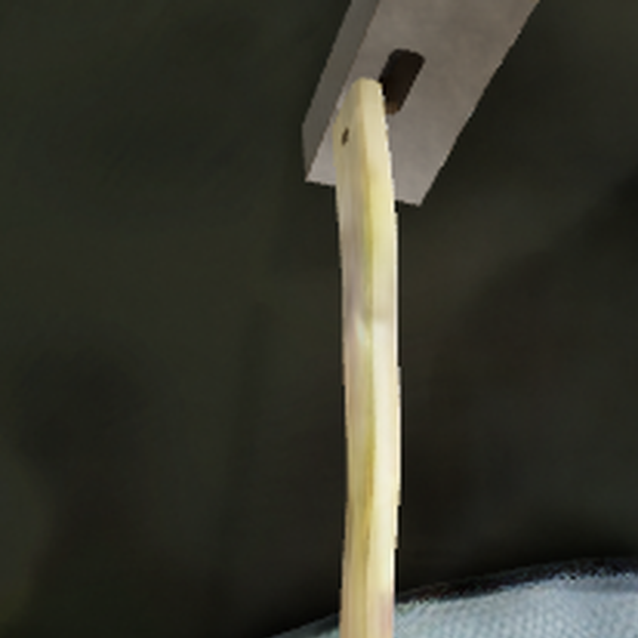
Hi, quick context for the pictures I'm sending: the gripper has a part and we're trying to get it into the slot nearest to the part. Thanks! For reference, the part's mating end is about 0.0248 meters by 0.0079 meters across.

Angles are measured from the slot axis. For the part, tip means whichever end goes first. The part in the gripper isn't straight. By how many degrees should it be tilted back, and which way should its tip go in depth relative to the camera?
9°, tip away from the camera

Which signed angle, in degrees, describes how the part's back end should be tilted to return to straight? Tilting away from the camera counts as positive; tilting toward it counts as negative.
-9°

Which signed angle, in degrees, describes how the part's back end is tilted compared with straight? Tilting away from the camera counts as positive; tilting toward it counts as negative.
+9°

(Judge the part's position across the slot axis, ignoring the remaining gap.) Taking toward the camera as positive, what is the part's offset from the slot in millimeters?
6.9 mm

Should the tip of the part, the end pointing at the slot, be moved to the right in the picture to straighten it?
No

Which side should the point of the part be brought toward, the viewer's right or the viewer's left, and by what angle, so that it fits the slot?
The viewer's left, 3°

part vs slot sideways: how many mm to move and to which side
11.8 mm, right

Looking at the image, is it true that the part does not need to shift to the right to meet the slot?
No

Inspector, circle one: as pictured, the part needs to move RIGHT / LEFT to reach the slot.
Right
